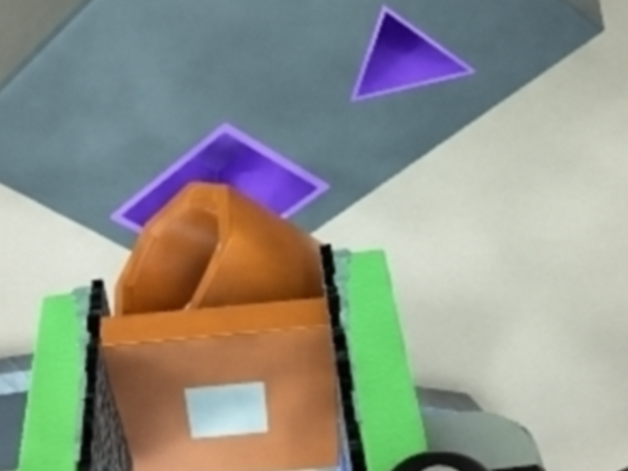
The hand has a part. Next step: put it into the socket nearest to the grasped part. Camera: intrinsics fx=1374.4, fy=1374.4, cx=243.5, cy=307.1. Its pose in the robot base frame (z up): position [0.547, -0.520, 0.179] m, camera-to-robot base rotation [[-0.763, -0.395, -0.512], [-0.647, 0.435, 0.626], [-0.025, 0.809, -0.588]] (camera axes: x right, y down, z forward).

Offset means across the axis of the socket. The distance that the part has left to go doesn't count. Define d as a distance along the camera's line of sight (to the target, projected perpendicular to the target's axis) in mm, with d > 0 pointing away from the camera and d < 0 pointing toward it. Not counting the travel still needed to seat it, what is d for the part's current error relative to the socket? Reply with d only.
-8.7

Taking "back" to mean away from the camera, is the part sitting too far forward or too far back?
too far forward

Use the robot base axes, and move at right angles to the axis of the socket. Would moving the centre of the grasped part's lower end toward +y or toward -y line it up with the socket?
+y

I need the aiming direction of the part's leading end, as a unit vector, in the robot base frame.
[-0.03, 0.16, -0.99]

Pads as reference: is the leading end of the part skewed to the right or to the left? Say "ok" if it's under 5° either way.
ok

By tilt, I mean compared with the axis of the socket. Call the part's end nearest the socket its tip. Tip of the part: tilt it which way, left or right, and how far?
4.3° to the right

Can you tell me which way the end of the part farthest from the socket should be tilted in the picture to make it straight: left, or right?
Left

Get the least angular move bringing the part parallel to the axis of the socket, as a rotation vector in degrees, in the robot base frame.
[-9, -2, 0]

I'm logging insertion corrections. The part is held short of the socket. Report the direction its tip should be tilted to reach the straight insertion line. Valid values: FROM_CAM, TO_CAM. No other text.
TO_CAM

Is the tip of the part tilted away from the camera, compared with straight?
Yes

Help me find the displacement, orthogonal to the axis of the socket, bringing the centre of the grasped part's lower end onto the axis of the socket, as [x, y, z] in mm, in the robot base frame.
[-5.4, 6.8, 0.0]

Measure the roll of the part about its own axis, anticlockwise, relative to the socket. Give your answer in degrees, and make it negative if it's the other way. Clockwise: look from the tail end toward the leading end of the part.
-0.8

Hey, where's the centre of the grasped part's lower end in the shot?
(215,231)

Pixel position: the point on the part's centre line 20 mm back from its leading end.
(222,332)

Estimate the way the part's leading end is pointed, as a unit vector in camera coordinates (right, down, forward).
[-0.06, -0.72, 0.69]

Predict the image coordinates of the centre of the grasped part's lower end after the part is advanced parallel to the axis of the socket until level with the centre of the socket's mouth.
(218,164)

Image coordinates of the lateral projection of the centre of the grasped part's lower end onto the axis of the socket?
(214,268)

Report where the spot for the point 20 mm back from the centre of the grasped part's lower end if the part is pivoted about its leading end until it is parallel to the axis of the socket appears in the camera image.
(210,345)

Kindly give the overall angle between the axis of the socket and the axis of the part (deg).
9.2
